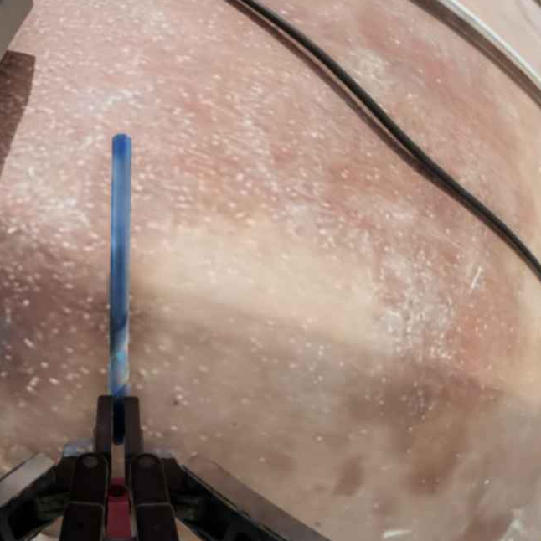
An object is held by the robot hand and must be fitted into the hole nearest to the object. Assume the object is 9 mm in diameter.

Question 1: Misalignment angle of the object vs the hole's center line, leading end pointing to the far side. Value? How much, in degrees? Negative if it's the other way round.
-1
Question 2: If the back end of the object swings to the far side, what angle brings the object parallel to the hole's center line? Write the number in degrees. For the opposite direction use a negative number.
-1
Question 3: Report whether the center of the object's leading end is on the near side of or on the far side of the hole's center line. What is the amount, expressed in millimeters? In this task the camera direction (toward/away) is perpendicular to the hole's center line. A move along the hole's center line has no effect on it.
near side, 1.9 mm
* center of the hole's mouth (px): (116, 490)
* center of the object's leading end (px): (118, 443)
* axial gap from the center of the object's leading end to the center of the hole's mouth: 32.8 mm
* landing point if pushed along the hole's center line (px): (117, 493)
